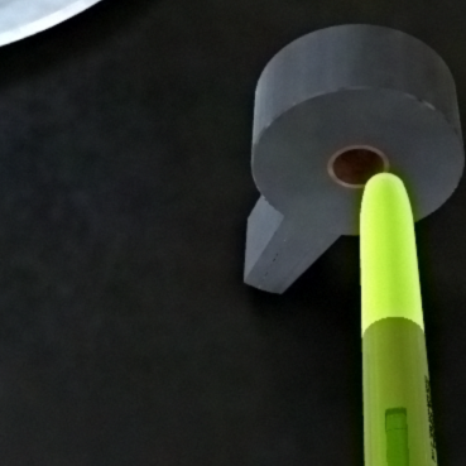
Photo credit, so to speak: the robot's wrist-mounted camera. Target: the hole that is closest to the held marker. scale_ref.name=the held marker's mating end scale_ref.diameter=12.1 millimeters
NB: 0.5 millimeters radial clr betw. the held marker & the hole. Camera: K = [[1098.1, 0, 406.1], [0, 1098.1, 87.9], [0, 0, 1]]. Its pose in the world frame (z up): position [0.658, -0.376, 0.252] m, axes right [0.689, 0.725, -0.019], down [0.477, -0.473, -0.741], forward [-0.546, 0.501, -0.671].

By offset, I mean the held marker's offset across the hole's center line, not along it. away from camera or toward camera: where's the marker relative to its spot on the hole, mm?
toward camera, 10.0 mm
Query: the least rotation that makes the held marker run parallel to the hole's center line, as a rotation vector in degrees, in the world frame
[7, 8, 0]
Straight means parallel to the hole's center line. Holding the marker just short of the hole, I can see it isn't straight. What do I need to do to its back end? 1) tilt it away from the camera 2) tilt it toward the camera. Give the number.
1
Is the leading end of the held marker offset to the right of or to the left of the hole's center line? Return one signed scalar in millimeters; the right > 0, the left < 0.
6.1
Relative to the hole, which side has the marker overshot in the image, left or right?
Right
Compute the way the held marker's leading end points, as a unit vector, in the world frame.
[-0.75, 0.64, -0.19]
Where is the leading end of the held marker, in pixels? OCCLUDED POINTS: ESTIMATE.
(384, 186)
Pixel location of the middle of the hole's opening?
(358, 167)
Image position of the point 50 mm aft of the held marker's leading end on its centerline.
(393, 336)
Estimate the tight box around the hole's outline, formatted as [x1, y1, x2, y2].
[332, 148, 384, 184]
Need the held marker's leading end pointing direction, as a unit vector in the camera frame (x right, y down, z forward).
[-0.05, -0.52, 0.85]
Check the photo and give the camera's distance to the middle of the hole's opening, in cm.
27.9 cm
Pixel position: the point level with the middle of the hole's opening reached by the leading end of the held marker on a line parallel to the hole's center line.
(381, 137)
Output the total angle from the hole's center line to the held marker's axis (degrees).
11°
